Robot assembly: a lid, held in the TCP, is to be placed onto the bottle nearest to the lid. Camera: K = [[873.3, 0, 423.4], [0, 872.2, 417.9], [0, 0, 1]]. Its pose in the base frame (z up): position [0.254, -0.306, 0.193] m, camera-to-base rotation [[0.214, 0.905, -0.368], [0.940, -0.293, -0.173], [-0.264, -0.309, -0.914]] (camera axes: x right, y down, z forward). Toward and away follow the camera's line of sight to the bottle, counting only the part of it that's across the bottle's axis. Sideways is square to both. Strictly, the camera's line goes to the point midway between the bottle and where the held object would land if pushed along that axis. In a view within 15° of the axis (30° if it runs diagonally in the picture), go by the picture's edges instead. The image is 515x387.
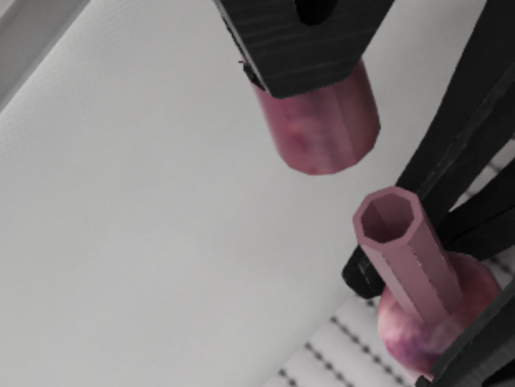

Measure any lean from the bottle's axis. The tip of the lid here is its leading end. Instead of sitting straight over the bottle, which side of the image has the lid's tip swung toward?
Left

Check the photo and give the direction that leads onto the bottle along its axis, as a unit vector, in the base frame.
[0.00, 0.00, -1.00]

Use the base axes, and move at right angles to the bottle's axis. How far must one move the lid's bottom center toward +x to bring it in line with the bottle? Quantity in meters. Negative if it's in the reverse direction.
0.0066

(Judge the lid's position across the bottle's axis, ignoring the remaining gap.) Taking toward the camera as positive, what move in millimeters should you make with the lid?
7.2 mm

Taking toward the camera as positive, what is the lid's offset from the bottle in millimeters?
-7.2 mm

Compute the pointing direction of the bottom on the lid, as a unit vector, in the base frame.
[0.06, -0.15, -0.99]

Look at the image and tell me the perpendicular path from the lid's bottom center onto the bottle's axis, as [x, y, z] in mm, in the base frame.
[6.6, 3.1, 0.0]
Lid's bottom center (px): (329,136)
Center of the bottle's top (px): (387,217)
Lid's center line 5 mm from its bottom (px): (321,112)
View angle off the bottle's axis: 36 deg
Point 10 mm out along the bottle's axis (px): (367,184)
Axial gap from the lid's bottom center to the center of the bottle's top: 0.0154 m
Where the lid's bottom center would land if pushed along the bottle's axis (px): (362,191)
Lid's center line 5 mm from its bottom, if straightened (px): (316,116)
